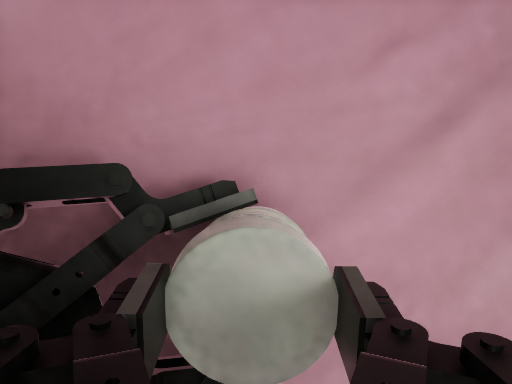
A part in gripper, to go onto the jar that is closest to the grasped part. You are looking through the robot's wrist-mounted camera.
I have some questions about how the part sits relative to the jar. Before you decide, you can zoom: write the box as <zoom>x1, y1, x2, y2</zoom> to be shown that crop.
<zoom>90, 74, 400, 384</zoom>
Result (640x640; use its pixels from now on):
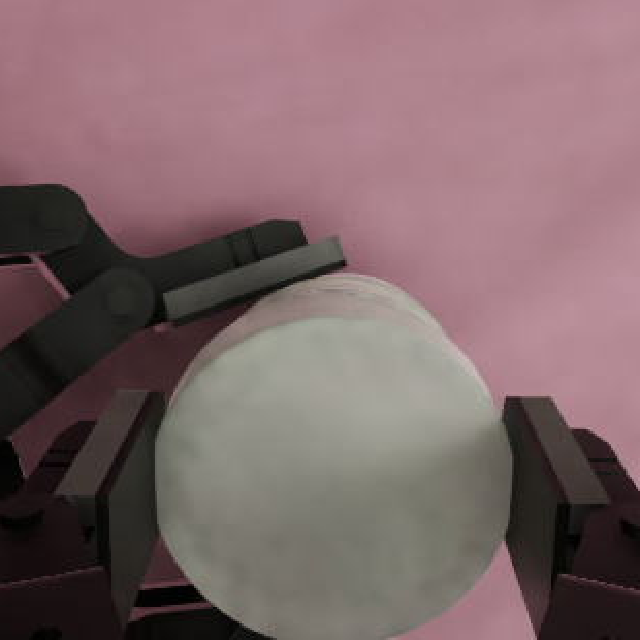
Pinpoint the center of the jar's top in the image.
(332, 420)
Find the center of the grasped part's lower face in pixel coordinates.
(331, 451)
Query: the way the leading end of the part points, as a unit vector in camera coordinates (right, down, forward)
[0.01, -0.24, 0.97]
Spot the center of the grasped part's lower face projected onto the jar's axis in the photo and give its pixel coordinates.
(332, 429)
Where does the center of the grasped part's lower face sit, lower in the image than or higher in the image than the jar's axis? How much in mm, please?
lower, 4 mm
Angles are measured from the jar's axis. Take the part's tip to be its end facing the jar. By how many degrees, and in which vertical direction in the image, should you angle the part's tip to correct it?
14° down
